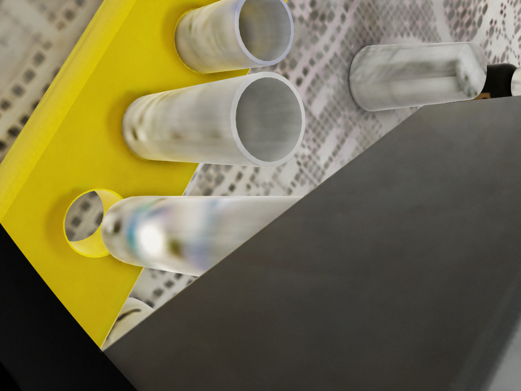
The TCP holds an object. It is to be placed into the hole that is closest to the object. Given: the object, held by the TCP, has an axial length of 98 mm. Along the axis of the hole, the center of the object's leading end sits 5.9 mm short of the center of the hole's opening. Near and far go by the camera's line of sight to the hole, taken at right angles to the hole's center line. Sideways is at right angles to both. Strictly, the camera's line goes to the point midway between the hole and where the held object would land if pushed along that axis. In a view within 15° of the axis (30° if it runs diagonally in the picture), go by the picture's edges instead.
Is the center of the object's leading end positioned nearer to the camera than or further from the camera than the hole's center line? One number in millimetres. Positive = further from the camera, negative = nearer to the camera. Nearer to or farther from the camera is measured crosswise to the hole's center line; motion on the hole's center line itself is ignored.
3.4
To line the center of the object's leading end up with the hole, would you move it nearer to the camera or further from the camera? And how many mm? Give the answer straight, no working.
nearer, 3.4 mm
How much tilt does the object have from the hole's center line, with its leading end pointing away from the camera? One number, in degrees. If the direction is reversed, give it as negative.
-7.3
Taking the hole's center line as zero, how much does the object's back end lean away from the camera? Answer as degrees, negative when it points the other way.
7.3
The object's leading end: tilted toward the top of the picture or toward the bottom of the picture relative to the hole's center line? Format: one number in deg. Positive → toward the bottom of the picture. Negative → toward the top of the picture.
10.1
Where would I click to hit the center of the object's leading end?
(122,228)
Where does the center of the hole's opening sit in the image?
(98,223)
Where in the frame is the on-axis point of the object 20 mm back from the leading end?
(176,233)
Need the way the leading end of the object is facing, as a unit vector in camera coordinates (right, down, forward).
[-0.75, -0.01, 0.66]
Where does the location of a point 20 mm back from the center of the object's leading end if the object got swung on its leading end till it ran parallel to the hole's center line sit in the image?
(160,245)
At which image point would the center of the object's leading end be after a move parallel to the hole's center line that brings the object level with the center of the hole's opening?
(112,224)
